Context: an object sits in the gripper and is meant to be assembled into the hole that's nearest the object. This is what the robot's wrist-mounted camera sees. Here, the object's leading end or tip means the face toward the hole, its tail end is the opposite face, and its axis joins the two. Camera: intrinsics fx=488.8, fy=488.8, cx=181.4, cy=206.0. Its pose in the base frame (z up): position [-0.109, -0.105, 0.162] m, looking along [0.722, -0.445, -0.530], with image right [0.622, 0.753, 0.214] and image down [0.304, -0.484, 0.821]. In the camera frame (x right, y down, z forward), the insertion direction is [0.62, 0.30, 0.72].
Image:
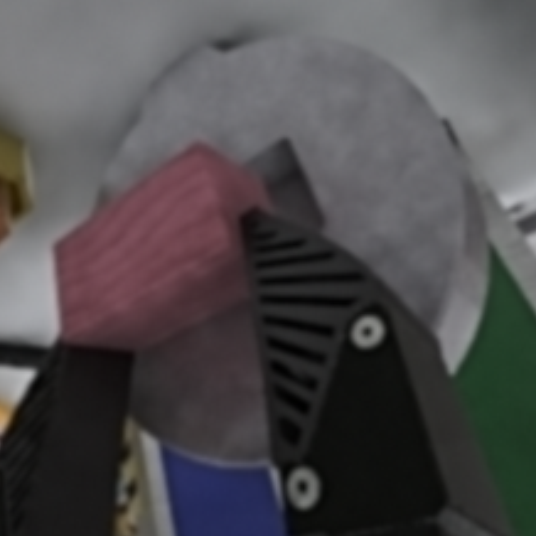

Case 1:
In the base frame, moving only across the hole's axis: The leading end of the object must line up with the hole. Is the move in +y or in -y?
+y
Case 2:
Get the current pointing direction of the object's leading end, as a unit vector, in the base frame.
[1.00, 0.01, -0.01]
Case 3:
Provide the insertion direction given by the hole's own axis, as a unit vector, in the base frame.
[1.00, 0.00, 0.00]
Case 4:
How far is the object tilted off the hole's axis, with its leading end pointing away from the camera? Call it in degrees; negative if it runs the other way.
0
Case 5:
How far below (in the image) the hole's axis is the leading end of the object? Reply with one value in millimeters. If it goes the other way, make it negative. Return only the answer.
15.8
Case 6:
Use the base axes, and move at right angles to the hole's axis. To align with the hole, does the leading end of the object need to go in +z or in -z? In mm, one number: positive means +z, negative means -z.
-11.0
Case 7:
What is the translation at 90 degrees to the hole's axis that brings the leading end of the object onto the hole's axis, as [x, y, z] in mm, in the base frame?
[0.0, 11.3, -11.0]
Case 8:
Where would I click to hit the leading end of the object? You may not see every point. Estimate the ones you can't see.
(198, 268)
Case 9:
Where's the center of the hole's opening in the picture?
(222, 226)
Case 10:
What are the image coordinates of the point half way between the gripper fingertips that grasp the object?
(179, 273)
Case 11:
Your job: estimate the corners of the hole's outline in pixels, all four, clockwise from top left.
(143, 227), (287, 134), (328, 225), (161, 313)
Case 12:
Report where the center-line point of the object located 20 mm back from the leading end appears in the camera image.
(158, 254)
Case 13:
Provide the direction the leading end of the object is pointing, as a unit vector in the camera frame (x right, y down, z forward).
[0.63, 0.29, 0.72]
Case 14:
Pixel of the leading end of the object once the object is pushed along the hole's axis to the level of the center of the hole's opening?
(204, 270)
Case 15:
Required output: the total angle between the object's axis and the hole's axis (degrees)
1°
